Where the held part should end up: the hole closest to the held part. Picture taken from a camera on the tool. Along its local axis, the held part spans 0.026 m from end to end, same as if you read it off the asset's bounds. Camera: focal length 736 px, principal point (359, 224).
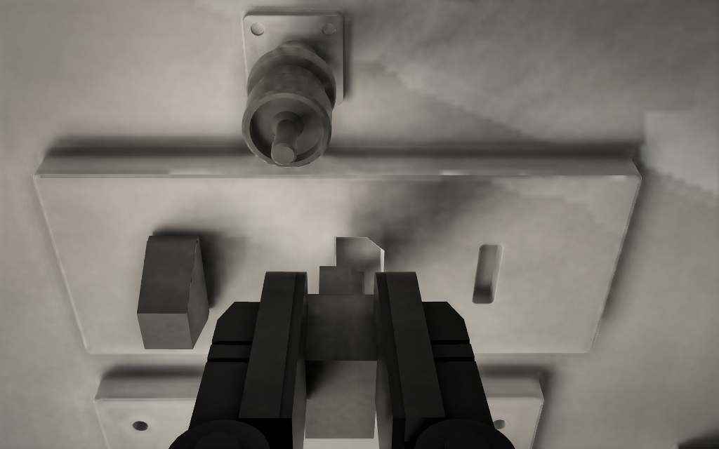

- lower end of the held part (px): (340, 297)
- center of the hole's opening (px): (359, 272)
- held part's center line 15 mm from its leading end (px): (340, 354)
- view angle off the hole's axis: 41°
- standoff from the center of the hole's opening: 8.8 mm
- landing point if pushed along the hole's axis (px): (340, 268)
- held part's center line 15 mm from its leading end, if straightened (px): (339, 353)
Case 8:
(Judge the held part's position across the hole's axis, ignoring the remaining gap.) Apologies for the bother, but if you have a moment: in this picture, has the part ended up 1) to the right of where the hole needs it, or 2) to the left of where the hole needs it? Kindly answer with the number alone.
2
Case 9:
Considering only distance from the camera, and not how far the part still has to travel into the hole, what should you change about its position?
Move it farther from the camera
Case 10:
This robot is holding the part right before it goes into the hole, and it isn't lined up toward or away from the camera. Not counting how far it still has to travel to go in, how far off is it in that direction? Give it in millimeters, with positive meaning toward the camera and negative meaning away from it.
+1.1 mm
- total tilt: 1°
